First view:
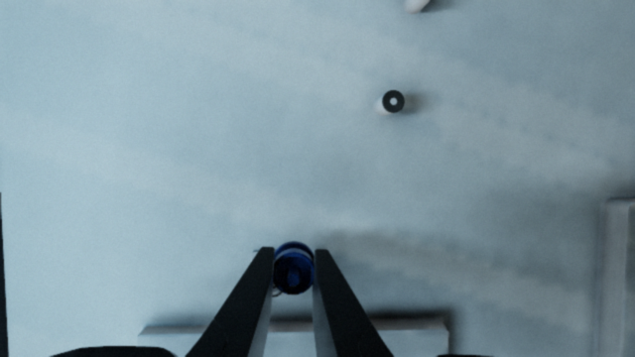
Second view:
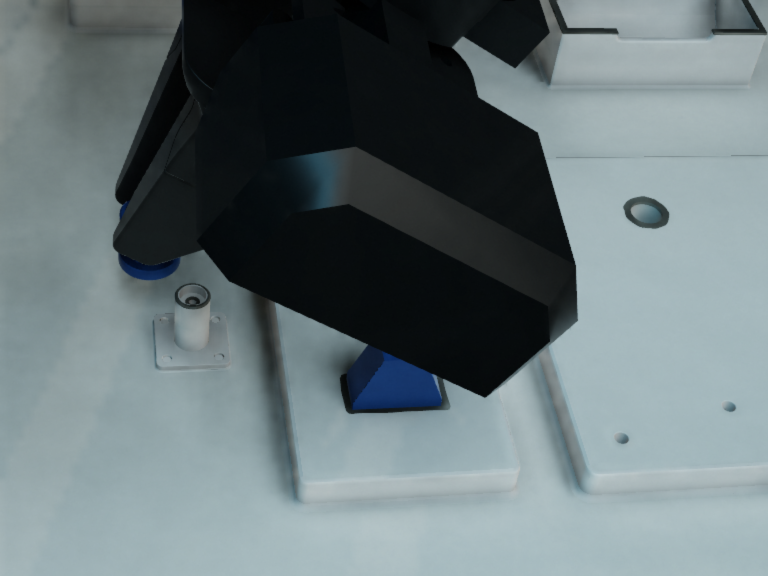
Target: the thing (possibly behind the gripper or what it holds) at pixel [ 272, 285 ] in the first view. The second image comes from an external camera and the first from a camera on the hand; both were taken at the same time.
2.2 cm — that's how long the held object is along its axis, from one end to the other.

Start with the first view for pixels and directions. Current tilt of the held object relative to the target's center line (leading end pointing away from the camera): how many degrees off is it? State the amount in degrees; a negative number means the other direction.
0
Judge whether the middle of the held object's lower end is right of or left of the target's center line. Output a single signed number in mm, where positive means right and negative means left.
6
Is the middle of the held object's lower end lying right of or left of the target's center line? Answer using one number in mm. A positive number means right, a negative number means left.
6
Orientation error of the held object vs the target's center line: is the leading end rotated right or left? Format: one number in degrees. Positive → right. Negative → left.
0
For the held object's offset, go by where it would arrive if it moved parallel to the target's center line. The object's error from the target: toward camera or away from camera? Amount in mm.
Toward camera, 10 mm.
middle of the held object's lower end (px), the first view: [293, 261]
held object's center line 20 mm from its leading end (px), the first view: [293, 278]
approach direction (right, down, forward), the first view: [-0.05, -0.08, 1.00]
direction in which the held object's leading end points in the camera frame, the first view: [-0.06, -0.07, 1.00]
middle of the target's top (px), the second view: [192, 294]
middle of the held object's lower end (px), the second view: [149, 260]
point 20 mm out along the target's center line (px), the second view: [194, 232]
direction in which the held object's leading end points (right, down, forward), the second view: [-0.11, 0.71, 0.70]
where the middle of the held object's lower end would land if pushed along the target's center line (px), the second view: [149, 274]
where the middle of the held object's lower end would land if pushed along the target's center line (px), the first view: [293, 258]
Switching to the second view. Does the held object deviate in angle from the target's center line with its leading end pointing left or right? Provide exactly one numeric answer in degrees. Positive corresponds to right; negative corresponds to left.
0
